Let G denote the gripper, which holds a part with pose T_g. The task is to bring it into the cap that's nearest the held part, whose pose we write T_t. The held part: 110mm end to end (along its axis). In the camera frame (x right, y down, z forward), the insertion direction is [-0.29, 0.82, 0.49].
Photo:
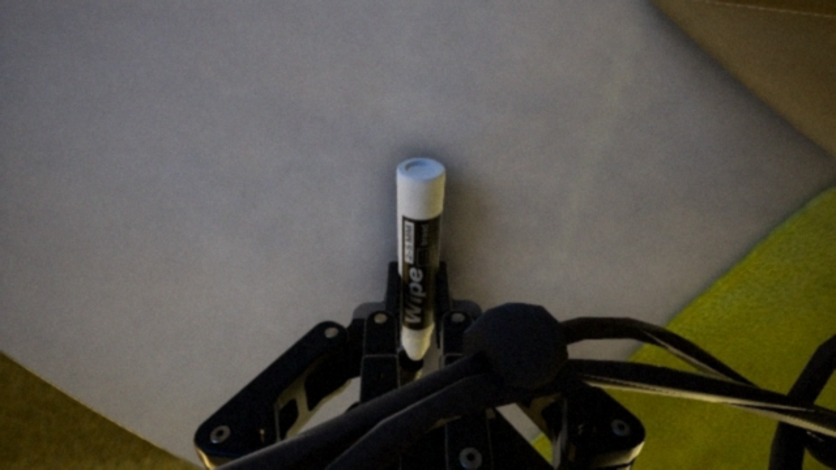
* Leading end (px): (415, 354)
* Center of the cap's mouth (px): (410, 360)
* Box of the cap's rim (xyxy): [397, 349, 423, 371]
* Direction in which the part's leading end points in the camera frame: [-0.02, 0.81, 0.59]
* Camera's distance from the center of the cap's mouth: 23.8 cm
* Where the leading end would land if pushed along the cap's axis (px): (413, 358)

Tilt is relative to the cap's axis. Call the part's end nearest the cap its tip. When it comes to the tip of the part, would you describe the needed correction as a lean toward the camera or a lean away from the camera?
Toward

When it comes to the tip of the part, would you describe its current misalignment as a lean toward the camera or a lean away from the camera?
Away

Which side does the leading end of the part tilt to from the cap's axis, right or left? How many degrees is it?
13° right

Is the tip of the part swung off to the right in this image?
Yes.

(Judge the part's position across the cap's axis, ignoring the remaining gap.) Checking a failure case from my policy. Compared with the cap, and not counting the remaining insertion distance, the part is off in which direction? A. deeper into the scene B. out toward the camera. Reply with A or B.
A

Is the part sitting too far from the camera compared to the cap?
Yes

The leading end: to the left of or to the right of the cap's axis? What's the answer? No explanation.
Right

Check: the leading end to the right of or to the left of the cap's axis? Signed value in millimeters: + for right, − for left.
+1
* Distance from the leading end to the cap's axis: 3 mm
